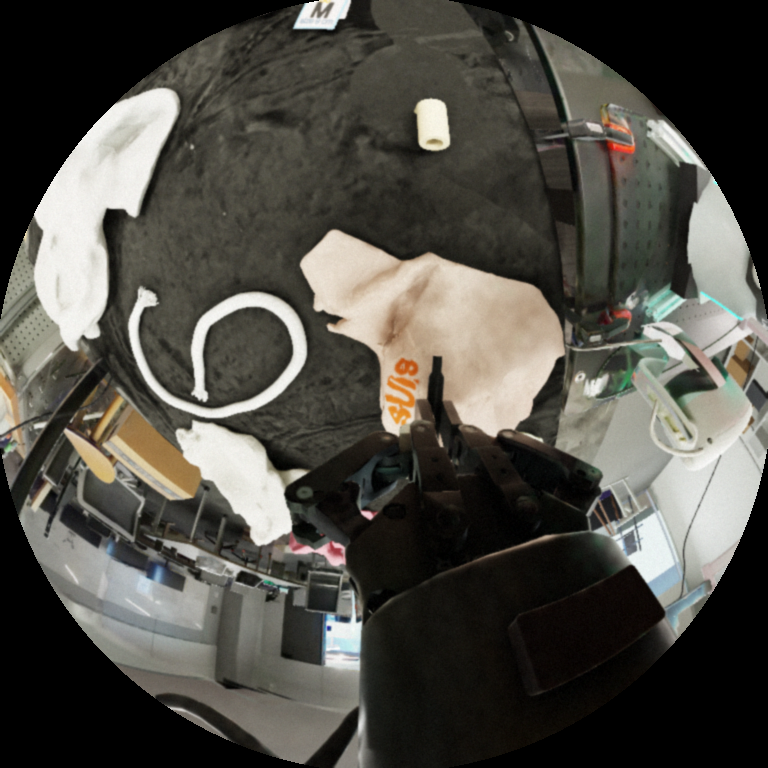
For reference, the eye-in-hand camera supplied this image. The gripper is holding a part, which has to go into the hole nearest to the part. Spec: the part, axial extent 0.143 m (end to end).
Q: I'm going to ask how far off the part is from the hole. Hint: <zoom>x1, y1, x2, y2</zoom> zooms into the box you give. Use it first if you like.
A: <zoom>150, 0, 600, 450</zoom>
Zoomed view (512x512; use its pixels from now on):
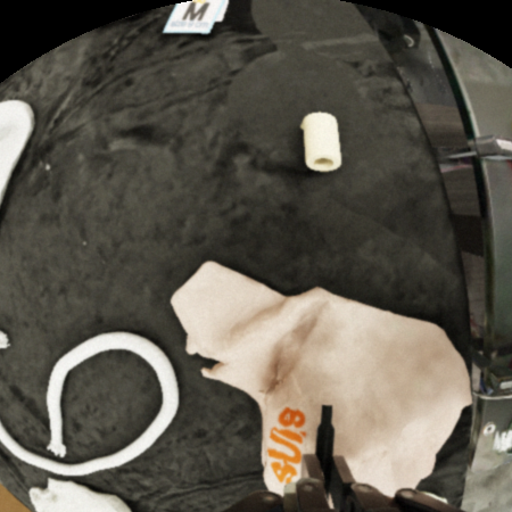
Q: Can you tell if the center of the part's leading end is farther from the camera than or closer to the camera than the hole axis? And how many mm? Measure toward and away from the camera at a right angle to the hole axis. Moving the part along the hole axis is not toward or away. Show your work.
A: Leading end at [327, 404], hole at [323, 163]
Gap along the axis ≈ 140.8 mm
Pushed straight in, it lands at [323, 157]
Its miss has a component of 5.5 px closer to the camera
Scale that way ≈ 0.87 px/mm
Offset = 5.5 / 0.87 = 6.3 mm
Answer: closer, 6.3 mm
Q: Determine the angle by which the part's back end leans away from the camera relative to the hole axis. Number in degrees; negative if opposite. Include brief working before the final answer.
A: If it were straight, the part would be seen about 102° from end-on
It's seen about 99° from end-on
Its back end leans 102 - 99 = 3° closer to the camera, so its leading end points farther from the camera
Answer: -3
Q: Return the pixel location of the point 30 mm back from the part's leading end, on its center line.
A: [323, 458]
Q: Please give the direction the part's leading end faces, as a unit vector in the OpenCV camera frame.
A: [0.01, -0.96, -0.27]
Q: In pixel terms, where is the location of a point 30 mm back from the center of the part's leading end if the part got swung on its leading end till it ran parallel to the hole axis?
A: [324, 457]
